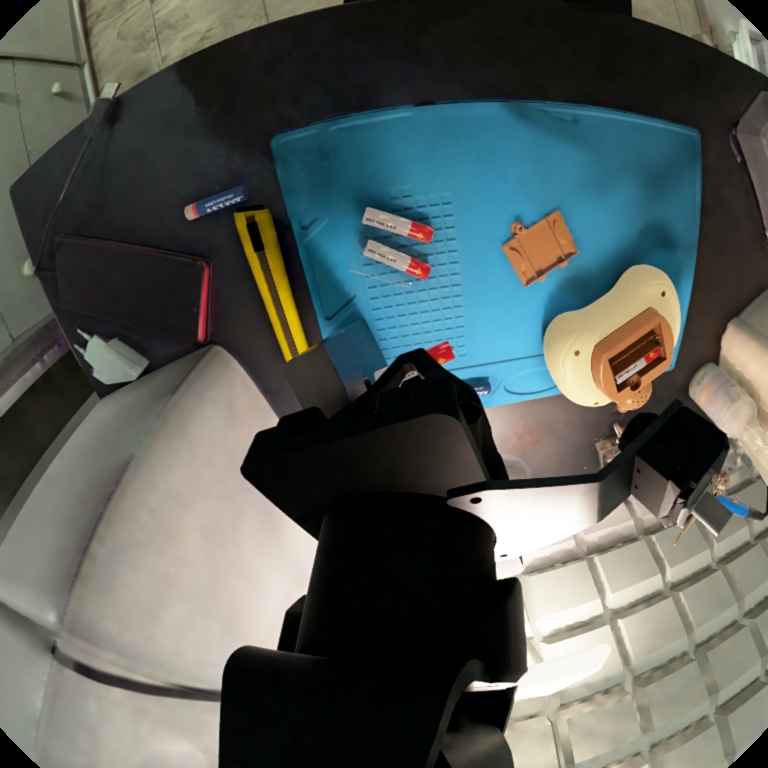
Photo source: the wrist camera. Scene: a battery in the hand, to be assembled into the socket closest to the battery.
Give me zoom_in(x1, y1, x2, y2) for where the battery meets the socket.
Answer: zoom_in(320, 340, 420, 440)
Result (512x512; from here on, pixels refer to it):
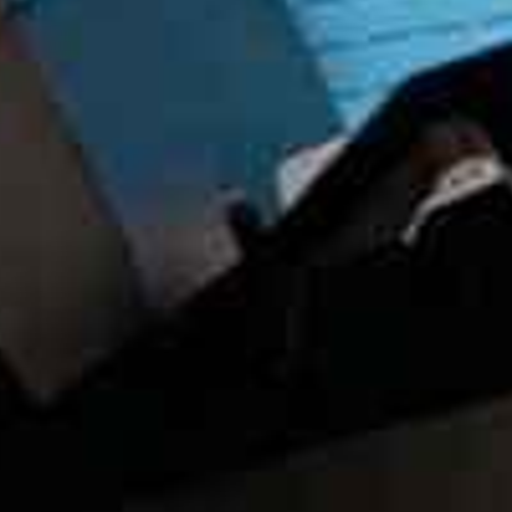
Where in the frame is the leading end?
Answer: (298, 211)
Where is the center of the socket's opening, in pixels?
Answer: (248, 233)
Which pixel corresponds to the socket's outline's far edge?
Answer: (262, 227)
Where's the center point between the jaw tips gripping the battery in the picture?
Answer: (492, 113)
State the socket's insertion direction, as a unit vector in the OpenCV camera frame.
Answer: [-0.89, 0.39, 0.23]
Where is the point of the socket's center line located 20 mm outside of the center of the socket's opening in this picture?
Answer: (428, 153)
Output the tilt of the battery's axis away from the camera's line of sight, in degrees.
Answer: 77°
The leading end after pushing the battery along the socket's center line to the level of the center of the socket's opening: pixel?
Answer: (272, 222)
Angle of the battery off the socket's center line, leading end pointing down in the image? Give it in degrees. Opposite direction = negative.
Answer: 0
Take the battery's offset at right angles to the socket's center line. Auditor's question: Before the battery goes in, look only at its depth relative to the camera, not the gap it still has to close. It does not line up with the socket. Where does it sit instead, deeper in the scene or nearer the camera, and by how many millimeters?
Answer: Deeper in the scene, 10 mm
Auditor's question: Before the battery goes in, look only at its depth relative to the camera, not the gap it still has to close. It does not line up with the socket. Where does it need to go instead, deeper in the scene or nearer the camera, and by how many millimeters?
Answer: Nearer the camera, 10 mm
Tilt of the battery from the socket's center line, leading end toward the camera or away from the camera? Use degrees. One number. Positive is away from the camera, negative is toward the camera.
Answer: -1
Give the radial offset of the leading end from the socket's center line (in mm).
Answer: 10 mm
